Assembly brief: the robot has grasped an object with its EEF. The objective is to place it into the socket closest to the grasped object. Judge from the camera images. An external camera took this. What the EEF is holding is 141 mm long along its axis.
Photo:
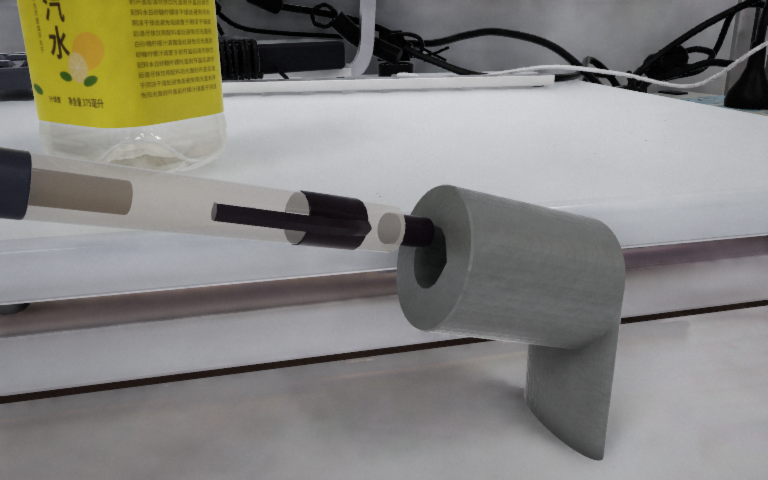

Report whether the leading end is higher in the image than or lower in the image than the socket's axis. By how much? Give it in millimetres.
Higher, 5.3 mm

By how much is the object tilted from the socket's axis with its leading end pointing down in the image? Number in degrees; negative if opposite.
-3

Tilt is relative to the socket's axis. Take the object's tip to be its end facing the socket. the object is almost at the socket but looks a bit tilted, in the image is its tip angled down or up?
its tip is angled up.

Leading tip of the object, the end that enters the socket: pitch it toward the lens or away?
Toward the lens

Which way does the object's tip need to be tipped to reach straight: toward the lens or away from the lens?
Toward the lens, by 11°.

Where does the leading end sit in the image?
(425, 232)

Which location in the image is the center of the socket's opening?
(430, 257)

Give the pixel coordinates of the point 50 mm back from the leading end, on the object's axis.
(219, 208)

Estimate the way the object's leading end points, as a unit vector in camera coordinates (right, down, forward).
[0.81, 0.08, 0.59]

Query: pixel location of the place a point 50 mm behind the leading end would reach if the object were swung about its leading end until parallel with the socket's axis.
(207, 191)

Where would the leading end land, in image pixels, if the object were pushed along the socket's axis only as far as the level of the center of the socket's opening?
(430, 233)
